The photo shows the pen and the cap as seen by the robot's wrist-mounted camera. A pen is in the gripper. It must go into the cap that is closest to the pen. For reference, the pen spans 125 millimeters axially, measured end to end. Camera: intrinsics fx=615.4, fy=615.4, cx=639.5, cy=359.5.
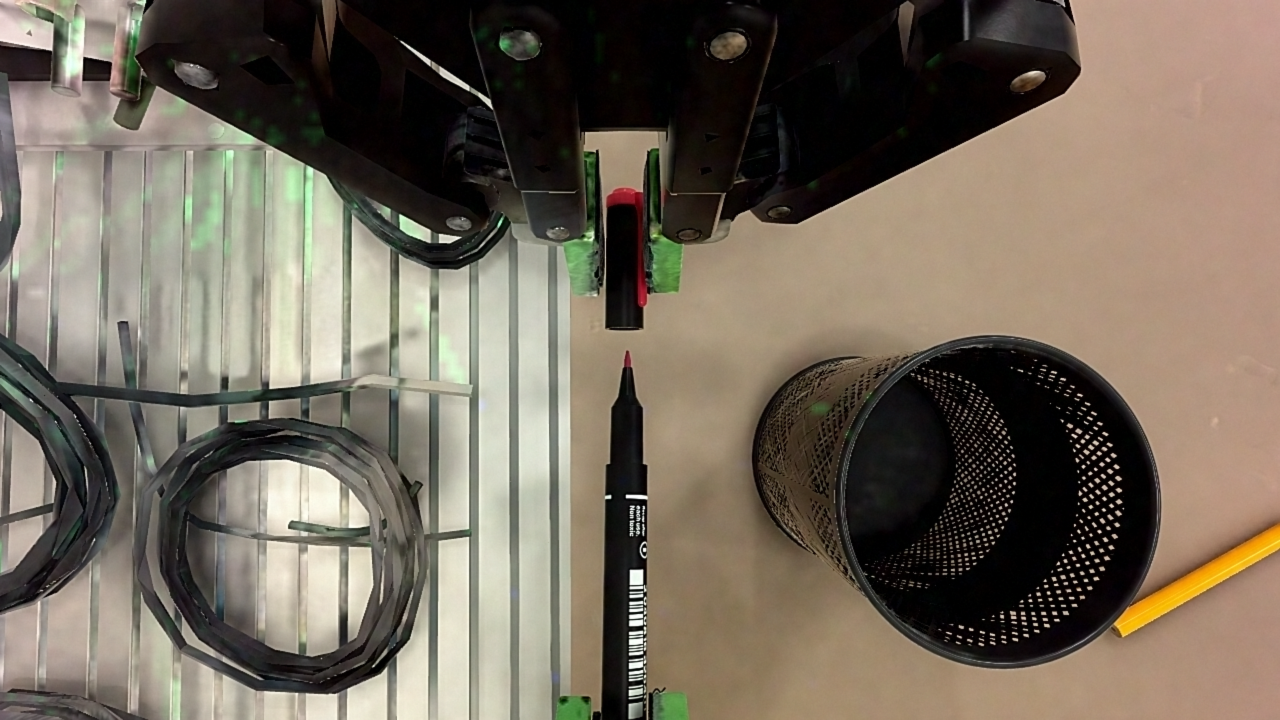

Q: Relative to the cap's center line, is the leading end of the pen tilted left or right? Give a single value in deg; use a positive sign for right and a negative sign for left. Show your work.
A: Leading end at (627, 350)
50 mm back along its center line: (625, 542)
If it were straight, that would be at (627, 536)
The difference has a component of 1.7 px left
At about 3.88 px/mm, that's 1.7 / 3.88 = 0.4 mm
Its tail end leans asin(0.4 / 50) = 0° that way
Answer: 0
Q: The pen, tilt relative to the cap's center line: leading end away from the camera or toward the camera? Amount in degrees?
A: Away, 14°
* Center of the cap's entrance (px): (624, 329)
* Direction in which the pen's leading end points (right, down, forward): [0.00, -0.96, 0.28]
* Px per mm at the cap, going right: 3.6
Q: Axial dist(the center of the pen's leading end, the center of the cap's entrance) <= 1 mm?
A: No
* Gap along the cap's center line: 6.1 mm
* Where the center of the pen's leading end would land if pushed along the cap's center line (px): (627, 327)
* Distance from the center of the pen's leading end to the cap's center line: 4.3 mm
